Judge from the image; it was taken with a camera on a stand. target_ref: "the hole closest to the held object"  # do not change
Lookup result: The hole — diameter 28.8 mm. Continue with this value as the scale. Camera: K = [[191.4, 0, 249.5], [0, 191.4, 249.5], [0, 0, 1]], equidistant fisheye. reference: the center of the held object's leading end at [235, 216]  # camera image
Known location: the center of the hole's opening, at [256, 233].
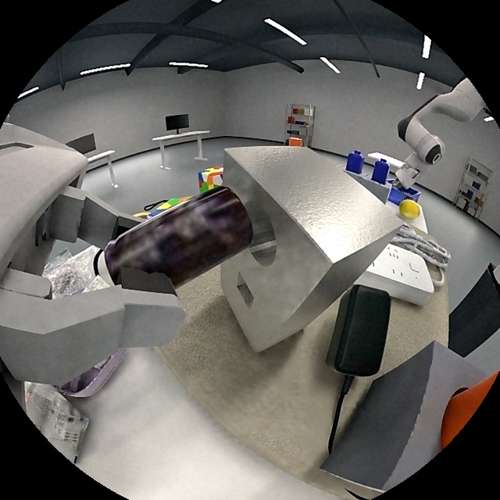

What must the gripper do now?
Tilt the held object's rear end 12° up in the image, pivoting on its leading end. Shift the held object 9.4 mm down in the image and 0.7 mm farther from the camera. Then guide it straight in.
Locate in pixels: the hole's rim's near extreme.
[274, 231]
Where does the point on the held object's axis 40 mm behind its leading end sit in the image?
[144, 264]
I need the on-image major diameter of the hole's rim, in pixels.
68 px
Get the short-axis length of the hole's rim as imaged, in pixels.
30 px
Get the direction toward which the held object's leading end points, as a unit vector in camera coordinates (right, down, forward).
[0.82, -0.47, 0.33]
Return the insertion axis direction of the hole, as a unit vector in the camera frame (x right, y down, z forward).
[0.88, -0.28, 0.38]
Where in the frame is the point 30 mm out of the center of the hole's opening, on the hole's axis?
[187, 254]
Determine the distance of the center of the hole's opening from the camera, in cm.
8.1 cm
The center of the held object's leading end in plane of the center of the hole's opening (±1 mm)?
No
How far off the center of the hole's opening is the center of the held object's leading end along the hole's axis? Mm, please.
7.6 mm
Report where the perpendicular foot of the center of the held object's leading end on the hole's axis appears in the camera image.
[240, 238]
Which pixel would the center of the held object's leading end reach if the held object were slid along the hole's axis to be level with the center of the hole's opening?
[251, 212]
